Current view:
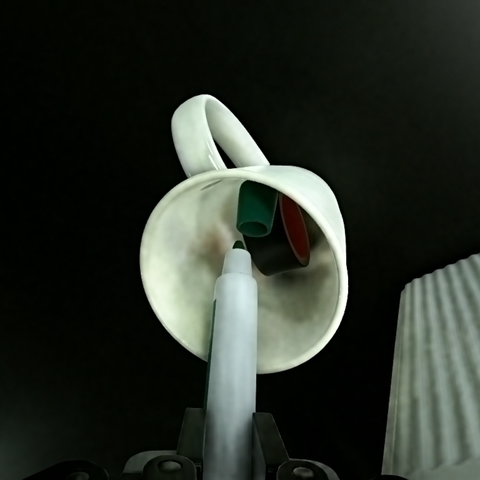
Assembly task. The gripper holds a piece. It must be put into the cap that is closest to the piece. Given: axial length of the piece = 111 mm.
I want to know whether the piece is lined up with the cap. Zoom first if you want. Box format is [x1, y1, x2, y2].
[150, 160, 320, 330]
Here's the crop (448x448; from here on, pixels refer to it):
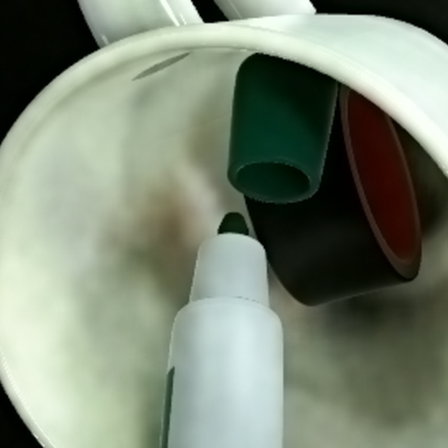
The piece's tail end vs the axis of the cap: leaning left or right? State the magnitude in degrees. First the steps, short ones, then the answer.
Leading end at (234, 216)
30 mm back along its center line: (225, 375)
If it were straight, that would be at (203, 384)
The difference has a component of 20.4 px right
At about 6.47 px/mm, that's 20.4 / 6.47 = 3.2 mm
Its tail end leans asin(3.2 / 30) = 6° that way, so its leading end points left
Final answer: 6° right
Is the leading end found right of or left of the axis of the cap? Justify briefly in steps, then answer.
Leading end at (234, 216), cap at (272, 181)
Gap along the axis ≈ 9.8 mm
Pushed straight in, it lands at (243, 167)
Its miss has a component of 31.7 px left
Scale that way ≈ 5.71 px/mm
Offset = 31.7 / 5.71 = 5.6 mm
Final answer: left
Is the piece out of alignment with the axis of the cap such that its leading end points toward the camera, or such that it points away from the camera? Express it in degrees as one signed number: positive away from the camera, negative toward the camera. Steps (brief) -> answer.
If it were straight, the piece would be seen about 63° from end-on
It's seen about 54° from end-on
Its tail end leans 63 - 54 = 9° toward the camera, so its leading end points away from the camera
Final answer: +9
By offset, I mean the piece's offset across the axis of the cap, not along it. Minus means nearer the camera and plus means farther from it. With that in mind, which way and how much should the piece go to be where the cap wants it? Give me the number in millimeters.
+3.2 mm
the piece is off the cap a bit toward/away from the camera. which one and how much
toward, 3.2 mm
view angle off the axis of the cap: 60°
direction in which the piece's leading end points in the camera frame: [0.04, -0.80, 0.59]
